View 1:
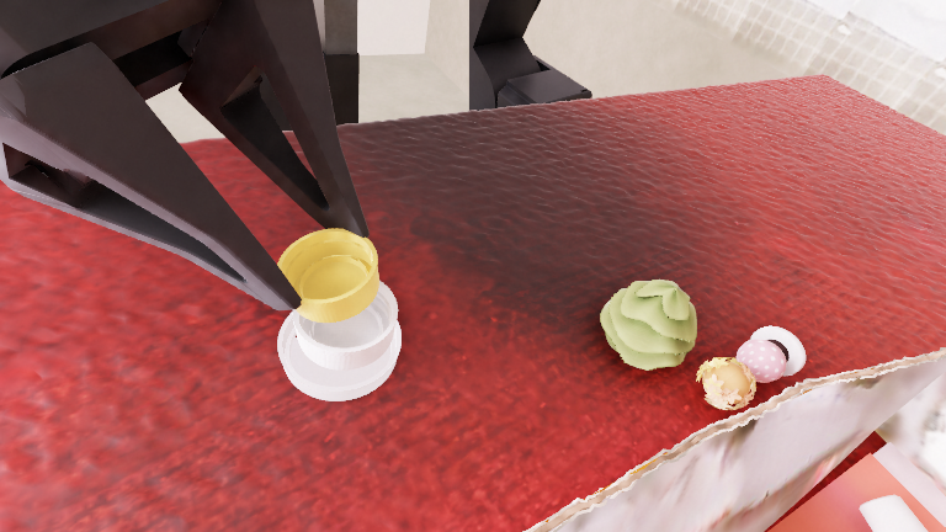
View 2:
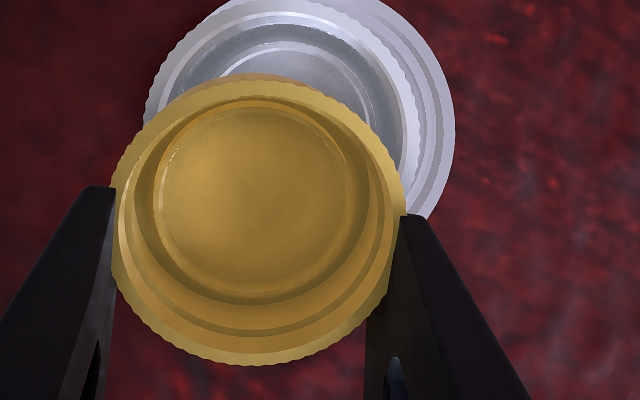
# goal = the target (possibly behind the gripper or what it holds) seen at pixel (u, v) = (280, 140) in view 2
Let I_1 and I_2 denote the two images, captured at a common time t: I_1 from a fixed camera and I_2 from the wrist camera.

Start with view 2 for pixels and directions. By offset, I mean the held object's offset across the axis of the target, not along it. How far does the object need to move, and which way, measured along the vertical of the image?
6.2 mm toward the top
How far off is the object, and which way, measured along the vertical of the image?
6.2 mm toward the bottom
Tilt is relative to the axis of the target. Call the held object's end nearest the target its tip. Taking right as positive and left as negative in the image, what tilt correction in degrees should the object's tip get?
7.3°
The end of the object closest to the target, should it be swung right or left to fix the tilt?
It should be swung right.
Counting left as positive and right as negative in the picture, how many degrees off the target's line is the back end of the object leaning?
-7.3°
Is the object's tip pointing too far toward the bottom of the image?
No
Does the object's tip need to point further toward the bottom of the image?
Yes
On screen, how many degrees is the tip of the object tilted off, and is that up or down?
8.1°, up
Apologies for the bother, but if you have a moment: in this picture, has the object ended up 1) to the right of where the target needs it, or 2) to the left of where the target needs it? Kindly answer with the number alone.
2
